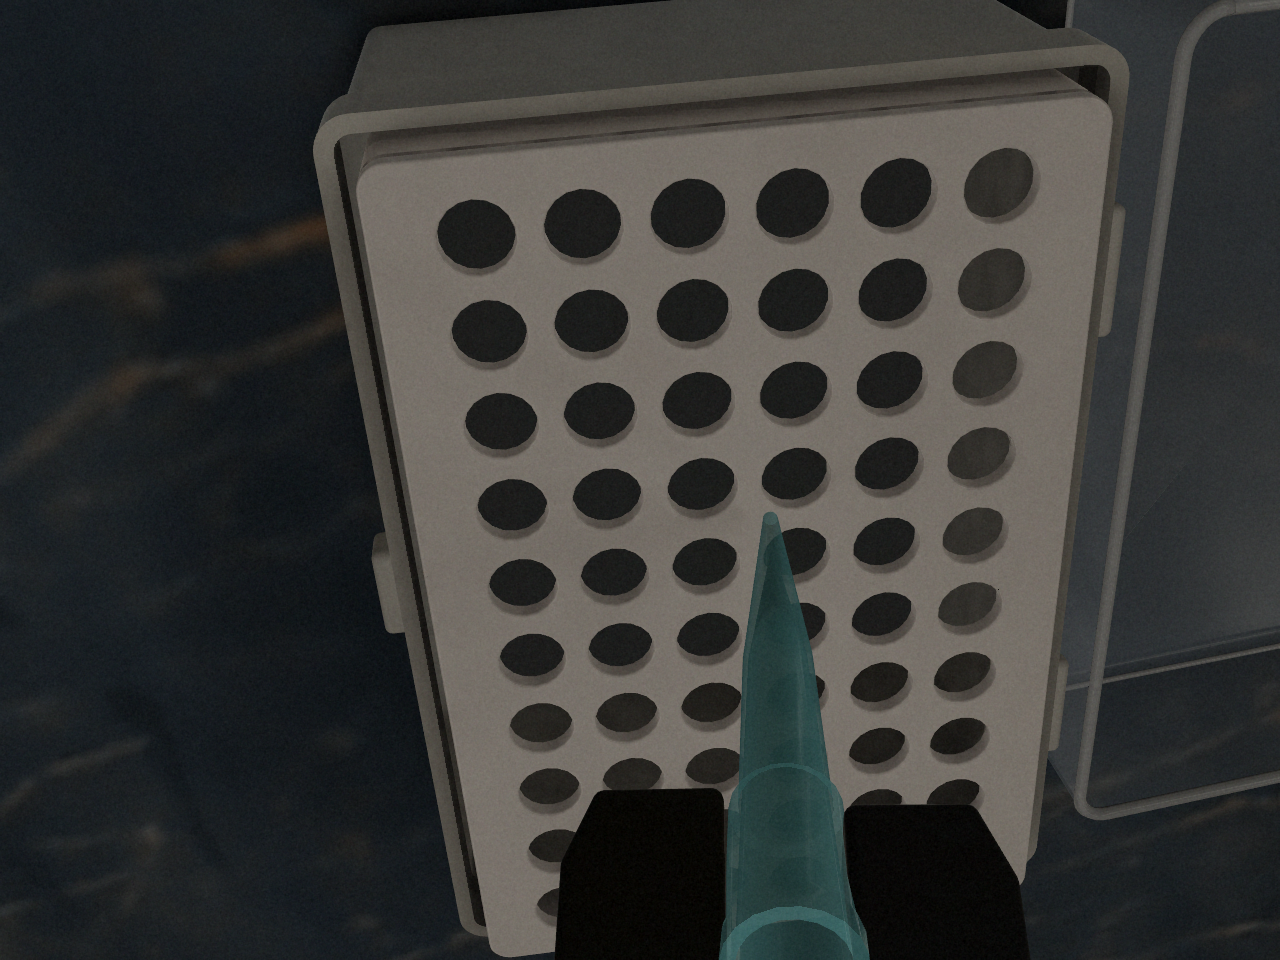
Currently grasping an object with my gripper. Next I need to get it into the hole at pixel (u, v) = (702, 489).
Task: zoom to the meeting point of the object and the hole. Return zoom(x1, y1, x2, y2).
zoom(640, 430, 950, 740)
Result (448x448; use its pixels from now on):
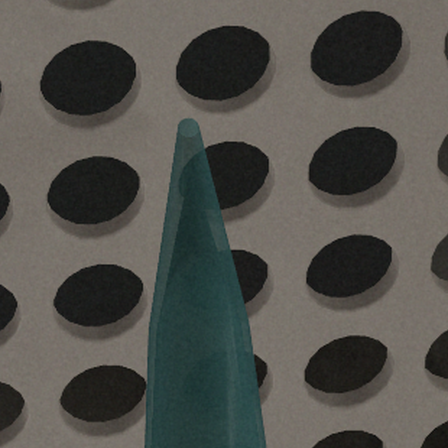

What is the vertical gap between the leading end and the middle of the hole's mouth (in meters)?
0.0041

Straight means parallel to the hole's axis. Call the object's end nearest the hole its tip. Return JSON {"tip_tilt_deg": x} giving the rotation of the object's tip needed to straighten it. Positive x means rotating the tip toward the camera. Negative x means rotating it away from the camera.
{"tip_tilt_deg": 11}

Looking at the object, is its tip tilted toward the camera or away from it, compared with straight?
away

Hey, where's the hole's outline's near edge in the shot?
(76, 44)

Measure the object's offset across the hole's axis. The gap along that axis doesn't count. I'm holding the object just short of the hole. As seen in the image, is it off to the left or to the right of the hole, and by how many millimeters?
To the right, 6.1 mm

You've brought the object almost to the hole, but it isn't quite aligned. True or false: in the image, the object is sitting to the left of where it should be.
False

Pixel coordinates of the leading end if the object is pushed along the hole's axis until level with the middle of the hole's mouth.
(178, 99)

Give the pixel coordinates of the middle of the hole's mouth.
(90, 85)

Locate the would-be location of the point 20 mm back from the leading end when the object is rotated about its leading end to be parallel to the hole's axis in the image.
(244, 284)

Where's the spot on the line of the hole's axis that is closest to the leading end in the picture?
(98, 113)

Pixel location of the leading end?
(188, 127)

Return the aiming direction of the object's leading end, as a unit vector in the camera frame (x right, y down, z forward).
[0.07, -0.37, 0.93]

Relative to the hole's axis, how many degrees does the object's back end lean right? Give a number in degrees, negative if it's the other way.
-7

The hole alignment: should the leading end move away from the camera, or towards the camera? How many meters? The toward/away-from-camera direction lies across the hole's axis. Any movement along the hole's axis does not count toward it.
0.0036 m towards

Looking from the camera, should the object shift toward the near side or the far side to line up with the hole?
Near side

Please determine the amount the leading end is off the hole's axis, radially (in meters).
0.0071
